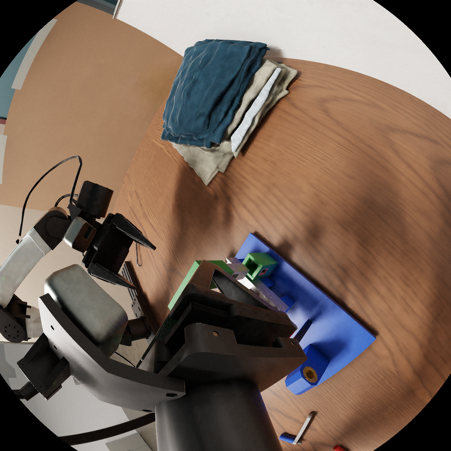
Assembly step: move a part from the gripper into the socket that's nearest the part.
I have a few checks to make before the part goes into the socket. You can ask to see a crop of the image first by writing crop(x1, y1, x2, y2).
crop(200, 220, 300, 320)
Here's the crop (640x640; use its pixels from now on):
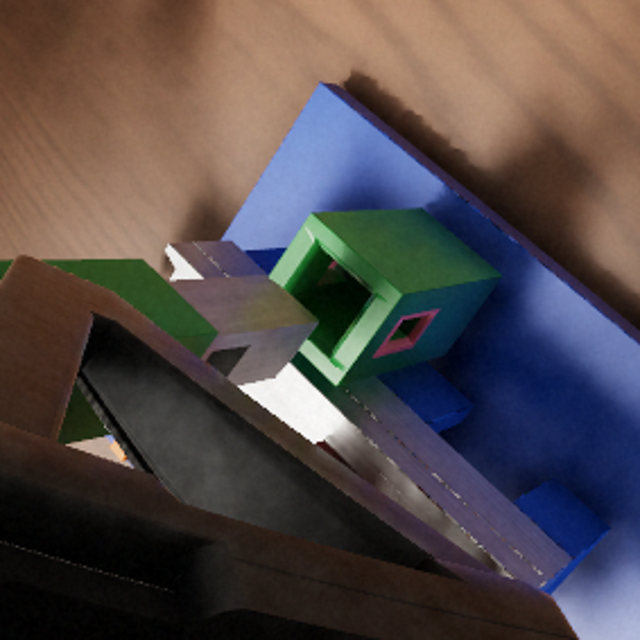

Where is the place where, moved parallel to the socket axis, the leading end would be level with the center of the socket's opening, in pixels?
(319, 318)

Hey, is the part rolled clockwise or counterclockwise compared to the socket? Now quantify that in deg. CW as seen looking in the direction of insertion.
0°

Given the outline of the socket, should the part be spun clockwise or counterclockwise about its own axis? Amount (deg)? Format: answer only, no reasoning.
0°

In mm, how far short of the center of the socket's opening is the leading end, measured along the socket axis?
12.9 mm

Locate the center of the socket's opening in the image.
(323, 299)

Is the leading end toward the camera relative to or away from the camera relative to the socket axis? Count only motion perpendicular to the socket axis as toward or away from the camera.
Away

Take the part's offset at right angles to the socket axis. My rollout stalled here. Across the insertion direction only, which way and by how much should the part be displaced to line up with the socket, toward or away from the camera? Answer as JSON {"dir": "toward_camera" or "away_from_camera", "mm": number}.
{"dir": "toward_camera", "mm": 1.7}

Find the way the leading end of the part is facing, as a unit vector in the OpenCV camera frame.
[0.55, 0.14, 0.82]

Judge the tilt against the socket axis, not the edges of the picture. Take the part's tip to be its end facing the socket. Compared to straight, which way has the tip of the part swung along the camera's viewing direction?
Away from the camera

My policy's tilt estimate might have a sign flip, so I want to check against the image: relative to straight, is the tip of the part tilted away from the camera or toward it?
The tip is tilted away from the camera.

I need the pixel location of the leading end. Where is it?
(283, 324)
